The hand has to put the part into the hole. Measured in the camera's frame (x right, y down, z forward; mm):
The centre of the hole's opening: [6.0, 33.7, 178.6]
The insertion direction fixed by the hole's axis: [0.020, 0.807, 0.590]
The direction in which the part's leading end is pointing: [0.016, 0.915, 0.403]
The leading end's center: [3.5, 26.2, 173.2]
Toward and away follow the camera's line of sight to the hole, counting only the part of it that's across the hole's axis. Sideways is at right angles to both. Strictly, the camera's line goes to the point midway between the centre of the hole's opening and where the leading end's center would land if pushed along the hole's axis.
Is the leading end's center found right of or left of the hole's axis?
left
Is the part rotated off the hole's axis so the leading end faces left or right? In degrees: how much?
0°
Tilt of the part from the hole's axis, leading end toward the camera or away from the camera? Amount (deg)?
toward, 12°
